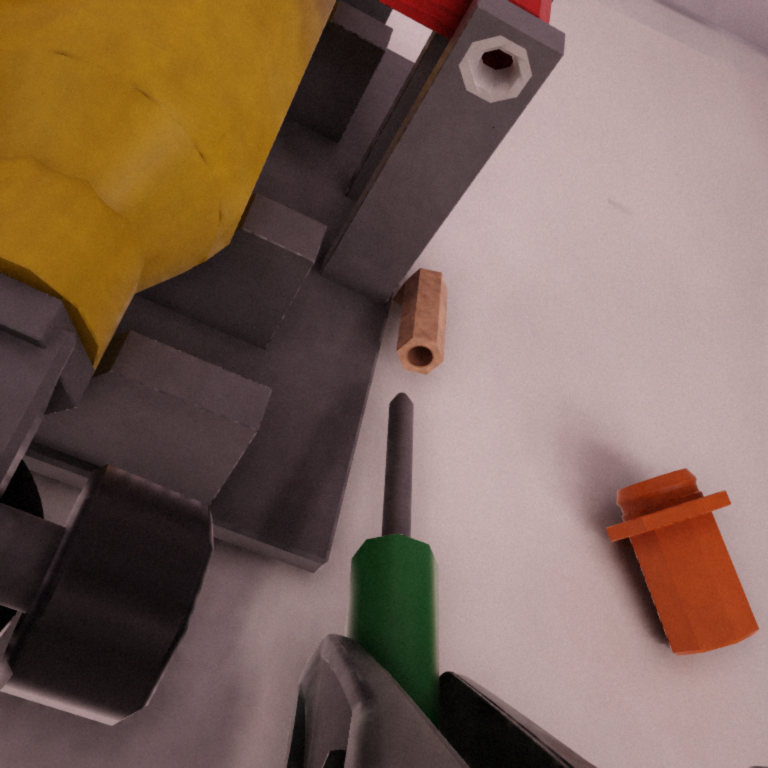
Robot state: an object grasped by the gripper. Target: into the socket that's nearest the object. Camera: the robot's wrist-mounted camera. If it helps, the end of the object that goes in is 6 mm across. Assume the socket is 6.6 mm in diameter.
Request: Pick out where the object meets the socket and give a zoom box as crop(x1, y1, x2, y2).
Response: crop(320, 300, 500, 480)
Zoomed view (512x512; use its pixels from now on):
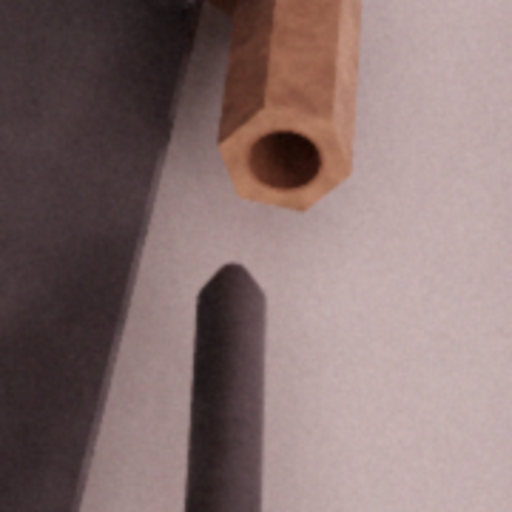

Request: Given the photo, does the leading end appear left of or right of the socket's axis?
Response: Left

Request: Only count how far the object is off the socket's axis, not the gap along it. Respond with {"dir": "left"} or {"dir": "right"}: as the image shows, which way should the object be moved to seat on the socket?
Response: {"dir": "right"}

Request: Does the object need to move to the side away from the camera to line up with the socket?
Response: No

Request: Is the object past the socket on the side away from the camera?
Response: Yes

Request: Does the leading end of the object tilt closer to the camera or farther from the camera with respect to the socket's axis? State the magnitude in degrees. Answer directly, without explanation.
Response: 1° closer

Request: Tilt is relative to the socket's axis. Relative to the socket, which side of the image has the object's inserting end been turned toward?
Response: Left

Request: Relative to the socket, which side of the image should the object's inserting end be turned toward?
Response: Right
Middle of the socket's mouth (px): (284, 160)
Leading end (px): (233, 272)
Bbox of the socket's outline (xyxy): [248, 131, 320, 189]
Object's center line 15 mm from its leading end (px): (228, 392)
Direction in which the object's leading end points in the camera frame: [0.04, -0.64, 0.76]
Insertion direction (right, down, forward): [0.09, -0.63, 0.77]
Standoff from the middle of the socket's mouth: 14 mm
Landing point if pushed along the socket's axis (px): (244, 174)
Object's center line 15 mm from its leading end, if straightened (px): (219, 390)
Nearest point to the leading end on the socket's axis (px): (275, 257)
